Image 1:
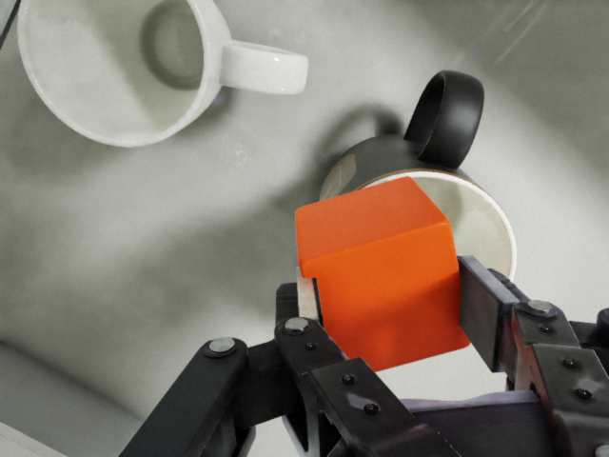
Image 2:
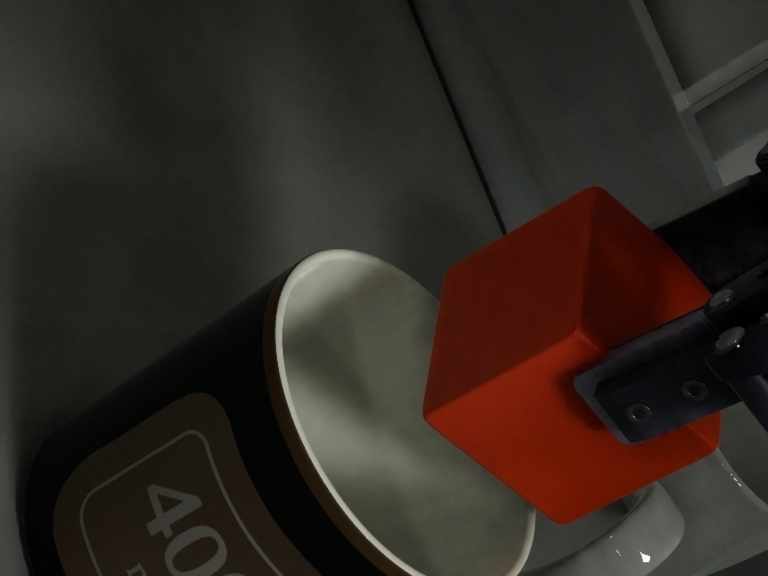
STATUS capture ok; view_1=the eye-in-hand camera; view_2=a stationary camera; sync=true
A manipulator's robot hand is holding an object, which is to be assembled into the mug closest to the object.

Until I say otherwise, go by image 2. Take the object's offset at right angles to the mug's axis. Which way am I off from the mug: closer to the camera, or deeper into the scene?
Deeper into the scene.
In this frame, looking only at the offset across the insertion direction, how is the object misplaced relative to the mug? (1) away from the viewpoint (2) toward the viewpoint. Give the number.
1
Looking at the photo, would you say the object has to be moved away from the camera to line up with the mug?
No
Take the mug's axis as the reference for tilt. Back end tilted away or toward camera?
toward
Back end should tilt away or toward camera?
away
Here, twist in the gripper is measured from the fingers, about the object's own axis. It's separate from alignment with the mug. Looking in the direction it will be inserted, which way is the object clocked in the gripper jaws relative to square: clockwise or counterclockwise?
Counterclockwise
